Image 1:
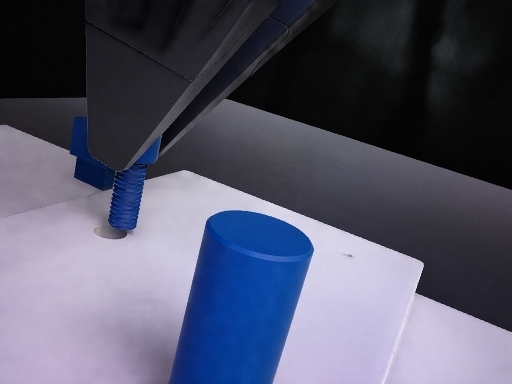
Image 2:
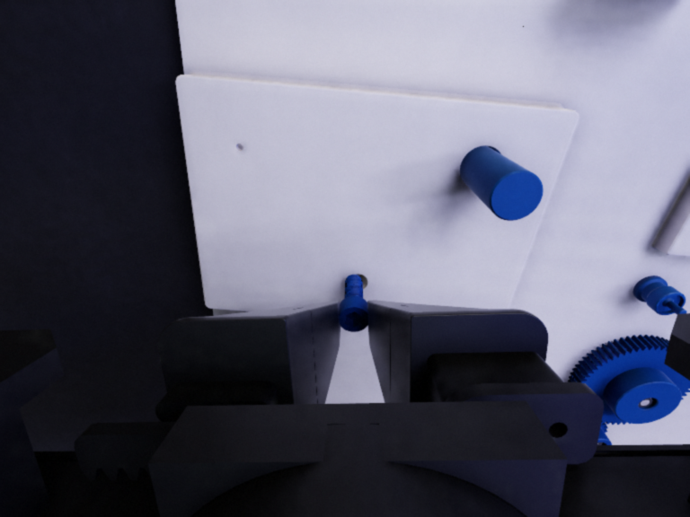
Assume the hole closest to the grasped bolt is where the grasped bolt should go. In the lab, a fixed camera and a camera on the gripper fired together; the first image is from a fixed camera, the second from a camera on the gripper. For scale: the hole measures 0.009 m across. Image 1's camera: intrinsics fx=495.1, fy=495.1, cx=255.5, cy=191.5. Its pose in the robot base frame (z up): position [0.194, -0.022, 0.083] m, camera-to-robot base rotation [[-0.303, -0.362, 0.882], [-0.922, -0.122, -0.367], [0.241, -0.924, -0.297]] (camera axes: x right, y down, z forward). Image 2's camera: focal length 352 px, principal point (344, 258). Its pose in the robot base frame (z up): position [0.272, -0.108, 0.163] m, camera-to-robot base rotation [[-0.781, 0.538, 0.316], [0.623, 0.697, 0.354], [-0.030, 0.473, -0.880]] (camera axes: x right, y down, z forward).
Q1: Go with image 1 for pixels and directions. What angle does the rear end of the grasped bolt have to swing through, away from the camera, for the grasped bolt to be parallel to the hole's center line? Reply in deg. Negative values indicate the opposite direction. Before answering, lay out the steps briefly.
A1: If it were straight, the grasped bolt would be seen about 66° from end-on
It's seen about 66° from end-on
Its rear end leans 66 - 66 = 0°
So: 0
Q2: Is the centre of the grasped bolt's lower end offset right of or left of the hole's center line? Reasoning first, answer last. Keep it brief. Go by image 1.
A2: Leading end at (122, 223), hole at (110, 231)
Gap along the axis ≈ 2.6 mm
Pushed straight in, it lands at (120, 232)
Its miss has a component of 10.1 px right
Scale that way ≈ 3.63 px/mm
Offset = 10.1 / 3.63 = 2.8 mm
So: right
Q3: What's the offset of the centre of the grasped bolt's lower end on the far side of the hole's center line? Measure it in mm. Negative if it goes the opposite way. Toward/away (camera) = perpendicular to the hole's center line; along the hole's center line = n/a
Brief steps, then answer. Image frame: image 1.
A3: Image 1: leading end at (122, 223), hole at (110, 231)
Image 2: leading end at (353, 281), hole at (358, 282)
Let g be the gap along the axis, d the offset away from image 1's camera, and s the offset to the right in image 1
s ≈ 2.8 mm
In image 1 it looks 2.6 mm out along the axis: 0.91 g + 0.42 d = 2.6
In image 2 it looks -2.0 mm across the axis (right is positive): -0.86 d - 0.5 s = -2.0
Solving: g = 2.5 mm, d = 0.7 mm
So: +0.7
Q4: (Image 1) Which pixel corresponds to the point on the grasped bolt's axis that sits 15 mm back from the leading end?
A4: (130, 174)
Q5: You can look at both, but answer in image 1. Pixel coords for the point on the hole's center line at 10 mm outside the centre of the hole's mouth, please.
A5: (116, 199)
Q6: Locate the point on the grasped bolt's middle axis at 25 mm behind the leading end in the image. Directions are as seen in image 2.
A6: (353, 314)
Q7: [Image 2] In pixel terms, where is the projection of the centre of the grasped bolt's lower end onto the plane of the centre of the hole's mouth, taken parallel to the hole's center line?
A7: (353, 278)
